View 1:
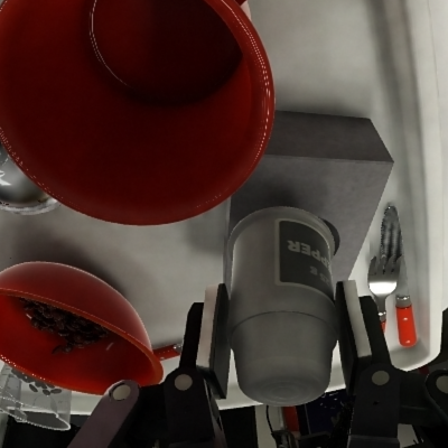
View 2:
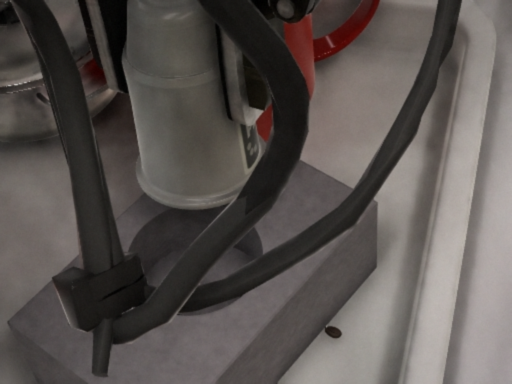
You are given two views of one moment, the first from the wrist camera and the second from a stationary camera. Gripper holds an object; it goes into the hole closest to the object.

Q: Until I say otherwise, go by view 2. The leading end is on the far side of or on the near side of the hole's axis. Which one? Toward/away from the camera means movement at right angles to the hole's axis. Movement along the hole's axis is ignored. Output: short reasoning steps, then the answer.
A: View 2: leading end at (202, 165), hole at (194, 257)
View 1: leading end at (281, 247), hole at (294, 247)
Let g be the gap along the axis, d the offset away from view 2's camera, and s the offset to the right in view 2
s ≈ 9.2 mm
In view 2 it looks 30.5 mm out along the axis: 0.59 g + 0.8 d - 0.02 s = 30.5
In view 1 it looks -0.9 mm out along the axis: 0.76 g - 0.54 d - 0.37 s = -0.9
Solving: g = 20.0 mm, d = 23.6 mm
So: far side

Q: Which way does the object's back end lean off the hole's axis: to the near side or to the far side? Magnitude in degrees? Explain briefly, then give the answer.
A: Leading end at (202, 165)
50 mm back along its center line: (182, 46)
If it were straight, that would be at (183, 61)
The difference has a component of 16.1 px to the far side
At about 2.17 px/mm, that's 16.1 / 2.17 = 7.4 mm
Its back end leans asin(7.4 / 50) = 9° that way, so its leading end points to the near side
So: far side, 9°

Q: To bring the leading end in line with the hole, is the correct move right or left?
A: left
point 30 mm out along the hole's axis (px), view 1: (302, 294)
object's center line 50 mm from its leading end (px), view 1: (282, 340)
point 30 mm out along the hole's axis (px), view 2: (182, 203)
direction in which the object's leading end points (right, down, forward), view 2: [0.10, 0.74, 0.67]
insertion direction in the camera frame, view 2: [0.08, 0.63, 0.77]
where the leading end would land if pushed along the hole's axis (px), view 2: (209, 201)
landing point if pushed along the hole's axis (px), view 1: (277, 216)

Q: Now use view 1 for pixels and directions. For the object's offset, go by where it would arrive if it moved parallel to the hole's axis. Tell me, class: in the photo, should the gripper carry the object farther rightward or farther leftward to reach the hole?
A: It should carry it farther rightward.

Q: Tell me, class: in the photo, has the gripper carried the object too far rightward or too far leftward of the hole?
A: It has carried it too far leftward.

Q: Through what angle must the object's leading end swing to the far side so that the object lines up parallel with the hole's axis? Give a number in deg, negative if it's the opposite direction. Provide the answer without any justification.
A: -7

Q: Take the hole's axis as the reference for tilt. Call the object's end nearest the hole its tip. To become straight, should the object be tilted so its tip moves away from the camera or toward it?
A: It should be tilted so its tip moves toward the camera.
